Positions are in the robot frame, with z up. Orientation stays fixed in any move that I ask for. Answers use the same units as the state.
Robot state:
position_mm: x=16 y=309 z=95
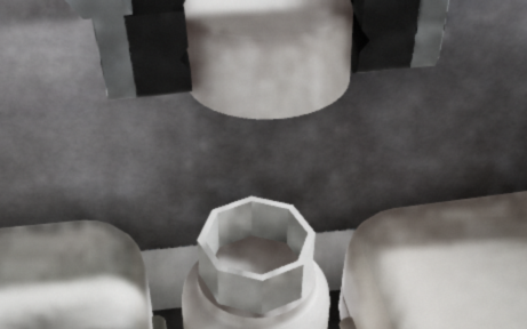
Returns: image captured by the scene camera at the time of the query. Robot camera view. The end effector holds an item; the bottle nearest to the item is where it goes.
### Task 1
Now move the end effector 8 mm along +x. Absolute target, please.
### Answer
x=24 y=309 z=95
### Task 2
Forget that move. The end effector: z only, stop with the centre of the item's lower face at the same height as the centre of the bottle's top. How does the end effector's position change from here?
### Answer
x=0 y=0 z=-33
